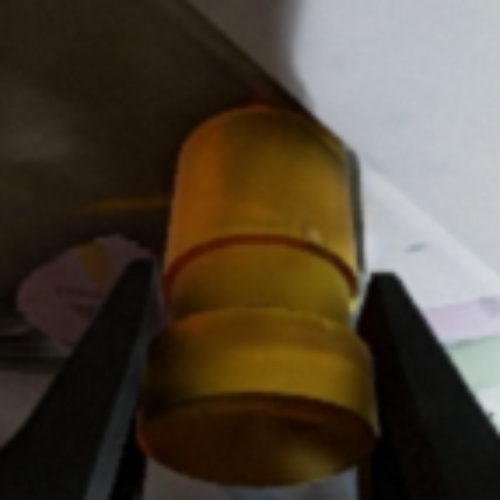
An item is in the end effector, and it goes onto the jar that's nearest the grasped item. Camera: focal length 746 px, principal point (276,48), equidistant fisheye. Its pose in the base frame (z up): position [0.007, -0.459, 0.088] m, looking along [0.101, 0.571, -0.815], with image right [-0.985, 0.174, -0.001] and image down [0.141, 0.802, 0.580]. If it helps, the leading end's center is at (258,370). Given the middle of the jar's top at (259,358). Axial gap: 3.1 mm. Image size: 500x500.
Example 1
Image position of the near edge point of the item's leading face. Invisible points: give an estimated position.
(259,306)
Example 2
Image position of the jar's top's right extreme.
(353,358)
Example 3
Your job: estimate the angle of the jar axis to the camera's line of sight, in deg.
59°
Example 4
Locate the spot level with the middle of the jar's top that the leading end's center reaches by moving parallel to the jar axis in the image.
(258,349)
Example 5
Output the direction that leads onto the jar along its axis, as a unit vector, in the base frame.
[0.00, 0.00, -1.00]
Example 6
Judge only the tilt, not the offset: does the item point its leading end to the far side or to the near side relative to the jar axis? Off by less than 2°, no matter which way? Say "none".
none
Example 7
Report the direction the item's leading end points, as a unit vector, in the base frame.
[0.00, 0.00, -1.00]
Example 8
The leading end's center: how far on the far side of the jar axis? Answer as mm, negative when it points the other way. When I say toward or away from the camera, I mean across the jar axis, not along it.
-2
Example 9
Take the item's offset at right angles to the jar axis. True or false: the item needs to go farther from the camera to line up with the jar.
True
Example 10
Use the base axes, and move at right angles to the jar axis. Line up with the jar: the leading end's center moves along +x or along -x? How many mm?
0 mm
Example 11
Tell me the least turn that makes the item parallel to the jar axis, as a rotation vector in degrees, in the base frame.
[0, 0, 0]
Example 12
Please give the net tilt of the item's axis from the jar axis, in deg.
0°
